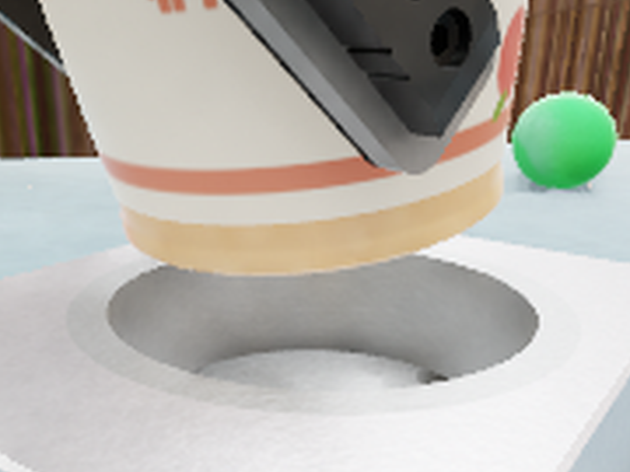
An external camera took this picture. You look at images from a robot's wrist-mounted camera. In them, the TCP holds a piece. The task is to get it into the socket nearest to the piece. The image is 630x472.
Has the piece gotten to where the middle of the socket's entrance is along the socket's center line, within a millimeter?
no
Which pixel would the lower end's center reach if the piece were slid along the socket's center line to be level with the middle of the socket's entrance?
(308, 289)
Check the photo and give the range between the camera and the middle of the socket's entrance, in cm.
14.6 cm
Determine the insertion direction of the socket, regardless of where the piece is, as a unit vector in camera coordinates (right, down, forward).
[-0.02, 0.92, 0.38]
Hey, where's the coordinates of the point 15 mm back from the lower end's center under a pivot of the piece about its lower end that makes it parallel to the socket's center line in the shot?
(312, 121)
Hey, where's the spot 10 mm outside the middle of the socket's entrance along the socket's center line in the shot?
(323, 250)
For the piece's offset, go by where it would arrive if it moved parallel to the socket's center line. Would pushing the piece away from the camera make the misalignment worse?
Yes
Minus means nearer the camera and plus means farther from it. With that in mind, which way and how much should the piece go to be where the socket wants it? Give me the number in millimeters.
-5.0 mm
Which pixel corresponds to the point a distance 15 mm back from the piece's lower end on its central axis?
(302, 123)
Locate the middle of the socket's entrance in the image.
(321, 298)
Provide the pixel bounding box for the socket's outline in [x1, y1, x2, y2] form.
[107, 244, 538, 390]
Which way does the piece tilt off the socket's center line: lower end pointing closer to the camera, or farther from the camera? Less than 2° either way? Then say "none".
farther
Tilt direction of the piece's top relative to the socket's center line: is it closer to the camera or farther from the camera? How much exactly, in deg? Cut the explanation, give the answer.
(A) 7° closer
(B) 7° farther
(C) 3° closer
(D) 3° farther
A
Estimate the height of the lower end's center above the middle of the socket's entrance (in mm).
18.9
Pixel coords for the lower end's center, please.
(310, 199)
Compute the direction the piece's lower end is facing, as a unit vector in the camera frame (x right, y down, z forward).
[0.11, 0.87, 0.48]
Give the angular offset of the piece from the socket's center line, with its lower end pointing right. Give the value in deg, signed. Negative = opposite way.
7
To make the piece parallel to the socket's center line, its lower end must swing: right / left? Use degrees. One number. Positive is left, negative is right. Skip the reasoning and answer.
7
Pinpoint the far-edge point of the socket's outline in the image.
(321, 244)
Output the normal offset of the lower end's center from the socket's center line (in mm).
5.7
